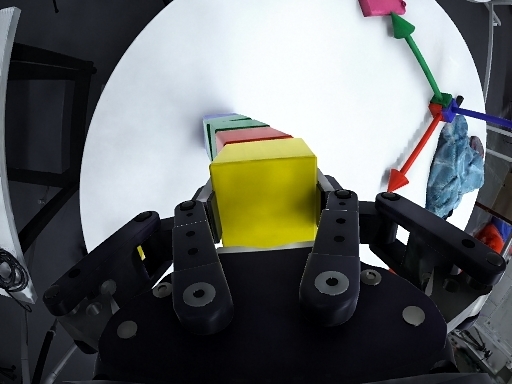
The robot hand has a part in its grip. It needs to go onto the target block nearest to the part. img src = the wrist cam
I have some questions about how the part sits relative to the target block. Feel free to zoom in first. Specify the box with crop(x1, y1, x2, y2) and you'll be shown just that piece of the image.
crop(190, 100, 350, 260)
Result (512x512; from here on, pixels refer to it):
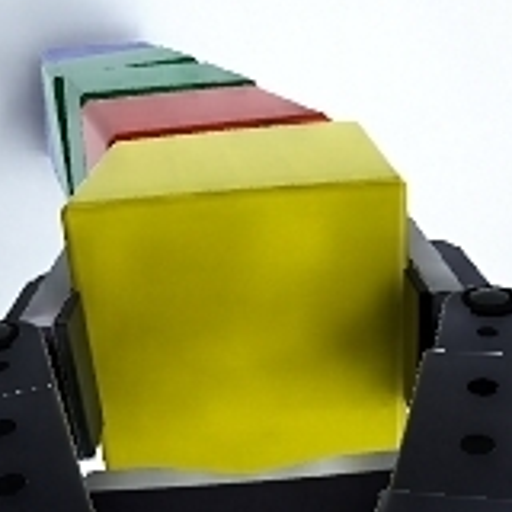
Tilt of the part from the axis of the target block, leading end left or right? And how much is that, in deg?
17° right
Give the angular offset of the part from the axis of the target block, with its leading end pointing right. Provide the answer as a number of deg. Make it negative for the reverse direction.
+17
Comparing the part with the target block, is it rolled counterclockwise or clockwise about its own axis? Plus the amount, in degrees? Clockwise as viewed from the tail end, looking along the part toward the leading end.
3° counterclockwise
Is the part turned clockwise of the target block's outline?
No.
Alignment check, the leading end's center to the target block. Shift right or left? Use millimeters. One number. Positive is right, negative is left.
-1
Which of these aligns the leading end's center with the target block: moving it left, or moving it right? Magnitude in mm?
1 mm left
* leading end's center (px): x=245, y=246
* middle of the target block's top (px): x=229, y=234
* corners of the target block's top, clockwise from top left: x=106, y=136, x=335, y=113, x=333, y=317, x=126, y=352
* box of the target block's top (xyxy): [106, 113, 335, 352]
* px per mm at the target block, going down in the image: 4.4
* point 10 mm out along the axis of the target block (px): x=244, y=249
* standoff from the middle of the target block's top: 9 mm
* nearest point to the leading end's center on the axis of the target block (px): x=242, y=248
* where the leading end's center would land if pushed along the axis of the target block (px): x=232, y=233
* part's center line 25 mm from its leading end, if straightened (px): x=289, y=292
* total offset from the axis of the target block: 1 mm
